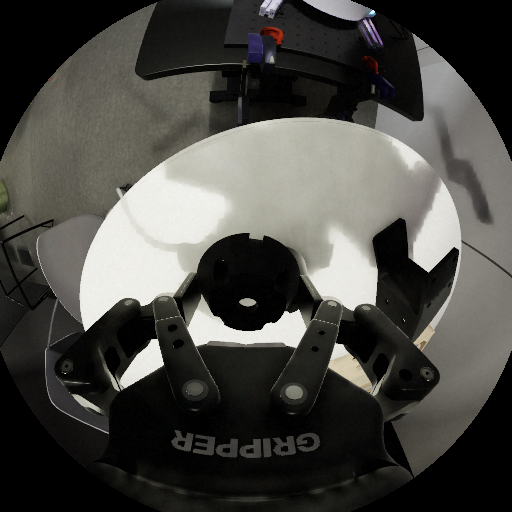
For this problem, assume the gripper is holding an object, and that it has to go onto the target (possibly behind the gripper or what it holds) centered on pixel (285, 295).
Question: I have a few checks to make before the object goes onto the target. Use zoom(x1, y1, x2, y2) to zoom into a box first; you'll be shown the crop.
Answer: zoom(110, 150, 320, 360)
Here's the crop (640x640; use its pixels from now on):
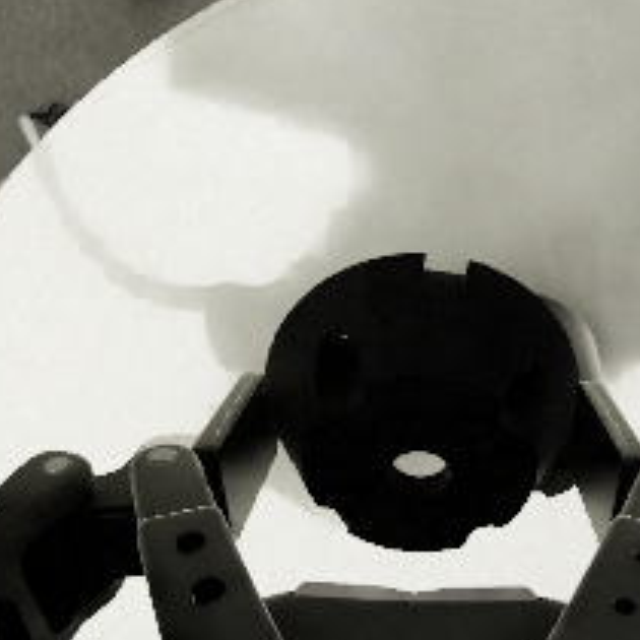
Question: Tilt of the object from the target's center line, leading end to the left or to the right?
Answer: right
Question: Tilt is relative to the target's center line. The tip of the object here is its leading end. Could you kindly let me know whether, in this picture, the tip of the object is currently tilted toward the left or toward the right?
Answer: The tip is tilted toward the right.
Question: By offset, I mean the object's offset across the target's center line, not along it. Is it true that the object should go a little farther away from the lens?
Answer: Yes
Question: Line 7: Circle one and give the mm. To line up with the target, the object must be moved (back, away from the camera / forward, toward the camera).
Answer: Back, away from the camera, 34.5 mm
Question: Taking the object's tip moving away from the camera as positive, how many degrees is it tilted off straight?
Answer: 2°
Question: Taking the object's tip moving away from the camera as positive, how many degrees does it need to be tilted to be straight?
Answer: -2°
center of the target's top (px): (534,444)
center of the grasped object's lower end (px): (421,404)
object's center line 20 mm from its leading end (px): (419,460)
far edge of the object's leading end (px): (458,513)
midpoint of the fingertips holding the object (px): (421,401)
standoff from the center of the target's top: 14.9 mm
